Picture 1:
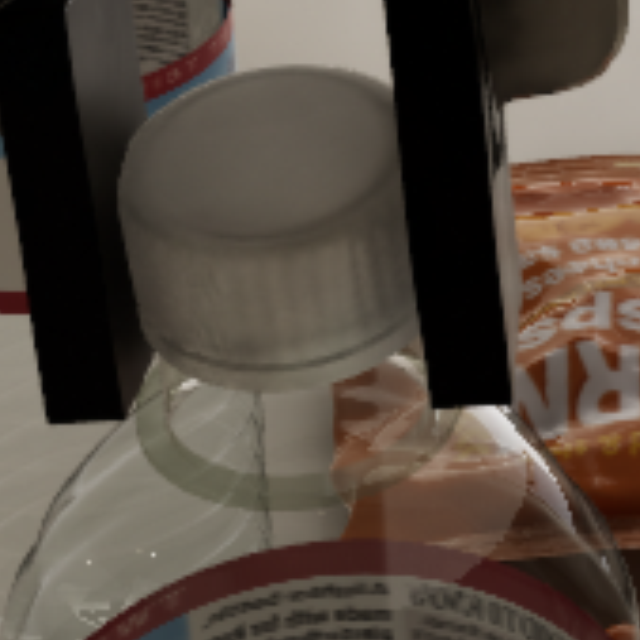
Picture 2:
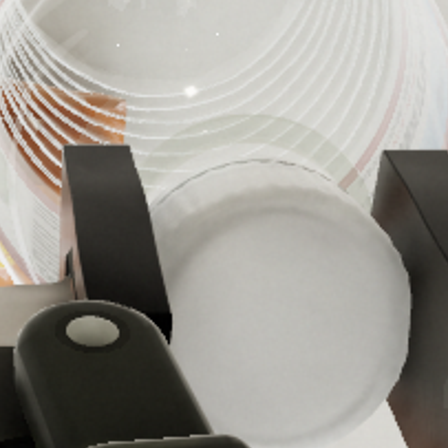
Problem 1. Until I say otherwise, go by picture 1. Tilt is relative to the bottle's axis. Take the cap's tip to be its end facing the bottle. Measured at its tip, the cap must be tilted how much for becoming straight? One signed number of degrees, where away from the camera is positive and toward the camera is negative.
-8°
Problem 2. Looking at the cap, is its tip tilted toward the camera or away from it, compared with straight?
away
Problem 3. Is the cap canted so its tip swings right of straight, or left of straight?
Right
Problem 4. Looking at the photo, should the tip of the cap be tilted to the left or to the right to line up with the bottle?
To the left.
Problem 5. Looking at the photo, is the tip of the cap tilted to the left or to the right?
To the right.
